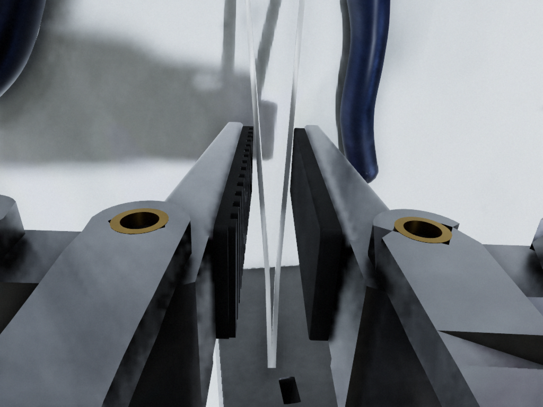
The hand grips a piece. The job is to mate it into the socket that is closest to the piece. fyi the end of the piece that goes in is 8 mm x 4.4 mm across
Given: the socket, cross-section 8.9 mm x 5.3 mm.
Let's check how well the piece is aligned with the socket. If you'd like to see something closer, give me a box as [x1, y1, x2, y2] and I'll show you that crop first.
[180, 237, 350, 407]
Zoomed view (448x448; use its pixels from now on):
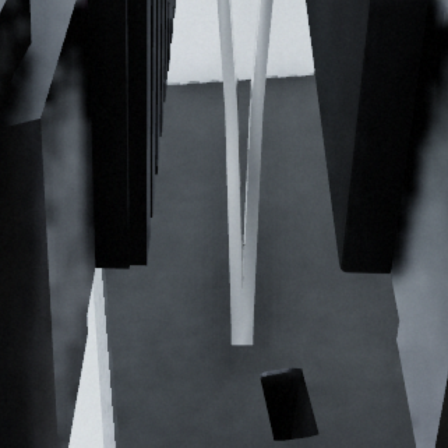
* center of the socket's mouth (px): (288, 403)
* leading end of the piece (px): (242, 330)
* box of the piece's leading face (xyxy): [231, 314, 253, 347]
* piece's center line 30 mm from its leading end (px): (243, 97)
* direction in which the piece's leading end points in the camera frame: [-0.01, 0.99, 0.17]
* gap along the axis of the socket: 3.2 mm
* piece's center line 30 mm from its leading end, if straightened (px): (260, 147)
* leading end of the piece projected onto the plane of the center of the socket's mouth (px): (240, 347)

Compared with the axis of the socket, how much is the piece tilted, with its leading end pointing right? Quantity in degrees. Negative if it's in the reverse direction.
5

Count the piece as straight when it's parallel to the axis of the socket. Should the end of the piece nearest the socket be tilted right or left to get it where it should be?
left

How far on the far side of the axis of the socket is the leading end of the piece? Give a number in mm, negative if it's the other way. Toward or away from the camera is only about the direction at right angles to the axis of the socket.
6.5

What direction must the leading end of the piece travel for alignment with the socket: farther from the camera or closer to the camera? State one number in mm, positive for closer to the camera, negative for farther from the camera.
6.5

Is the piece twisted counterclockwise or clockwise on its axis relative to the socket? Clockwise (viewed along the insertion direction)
clockwise

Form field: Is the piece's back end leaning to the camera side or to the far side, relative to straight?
The back end leans 19° to the far side.

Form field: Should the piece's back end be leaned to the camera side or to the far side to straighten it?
The back end should be leaned 19° to the camera side.
